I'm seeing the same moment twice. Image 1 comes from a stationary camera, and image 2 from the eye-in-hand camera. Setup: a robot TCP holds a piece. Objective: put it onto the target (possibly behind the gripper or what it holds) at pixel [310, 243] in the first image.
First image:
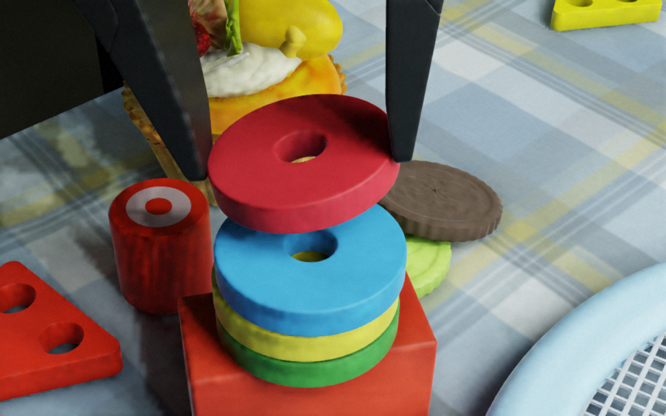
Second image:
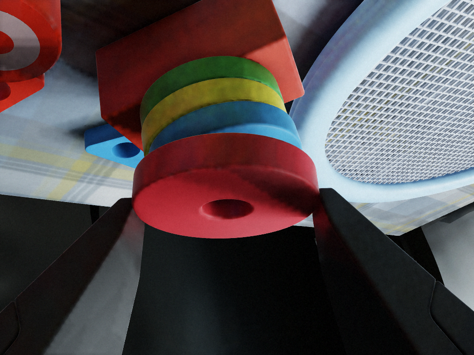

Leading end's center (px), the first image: (306, 173)
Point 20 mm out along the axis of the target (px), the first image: (310, 172)
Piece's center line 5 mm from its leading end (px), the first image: (302, 155)
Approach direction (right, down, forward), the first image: [-0.02, 0.78, 0.62]
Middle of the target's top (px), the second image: (229, 171)
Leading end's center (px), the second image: (225, 180)
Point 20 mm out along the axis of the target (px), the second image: (245, 236)
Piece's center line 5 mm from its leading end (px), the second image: (226, 198)
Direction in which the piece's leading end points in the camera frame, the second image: [-0.04, -0.89, 0.45]
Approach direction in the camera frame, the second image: [-0.22, -0.86, 0.46]
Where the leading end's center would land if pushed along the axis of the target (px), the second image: (217, 148)
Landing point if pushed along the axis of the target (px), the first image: (306, 205)

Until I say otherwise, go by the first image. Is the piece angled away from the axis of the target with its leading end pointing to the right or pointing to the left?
Right

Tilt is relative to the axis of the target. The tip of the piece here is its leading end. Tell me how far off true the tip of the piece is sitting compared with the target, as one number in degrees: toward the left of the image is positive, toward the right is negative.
-10.6°

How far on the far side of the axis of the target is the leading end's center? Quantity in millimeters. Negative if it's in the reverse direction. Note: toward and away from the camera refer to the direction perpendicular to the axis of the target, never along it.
13.9

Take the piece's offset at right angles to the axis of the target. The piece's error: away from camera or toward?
Away from the camera.
